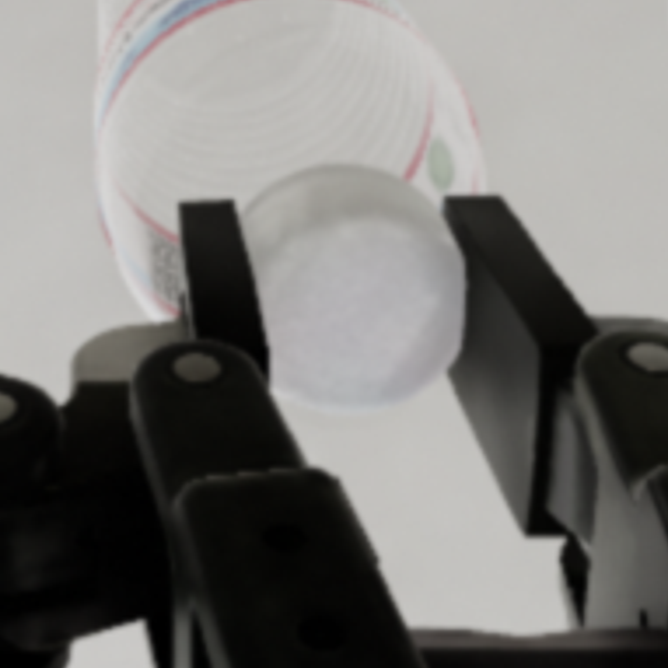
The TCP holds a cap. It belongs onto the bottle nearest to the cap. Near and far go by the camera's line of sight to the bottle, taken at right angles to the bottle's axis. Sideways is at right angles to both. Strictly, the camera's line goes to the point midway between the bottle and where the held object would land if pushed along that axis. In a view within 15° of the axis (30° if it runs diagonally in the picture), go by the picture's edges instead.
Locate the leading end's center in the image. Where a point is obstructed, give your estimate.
(337, 269)
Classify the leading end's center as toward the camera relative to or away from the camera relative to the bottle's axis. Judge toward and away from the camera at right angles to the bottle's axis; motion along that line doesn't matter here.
toward
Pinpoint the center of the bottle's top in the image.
(347, 355)
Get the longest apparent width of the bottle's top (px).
180
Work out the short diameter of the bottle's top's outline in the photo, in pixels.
155
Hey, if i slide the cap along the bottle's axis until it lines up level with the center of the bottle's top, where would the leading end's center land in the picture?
(334, 263)
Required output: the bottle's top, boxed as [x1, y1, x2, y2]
[259, 276, 437, 431]
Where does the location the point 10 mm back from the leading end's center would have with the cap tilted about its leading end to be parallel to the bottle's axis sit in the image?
(352, 308)
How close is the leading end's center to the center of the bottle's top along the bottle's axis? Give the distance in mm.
1.7 mm
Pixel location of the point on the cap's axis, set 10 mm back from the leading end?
(350, 307)
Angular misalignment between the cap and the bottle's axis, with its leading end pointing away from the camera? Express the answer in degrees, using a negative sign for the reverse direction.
2
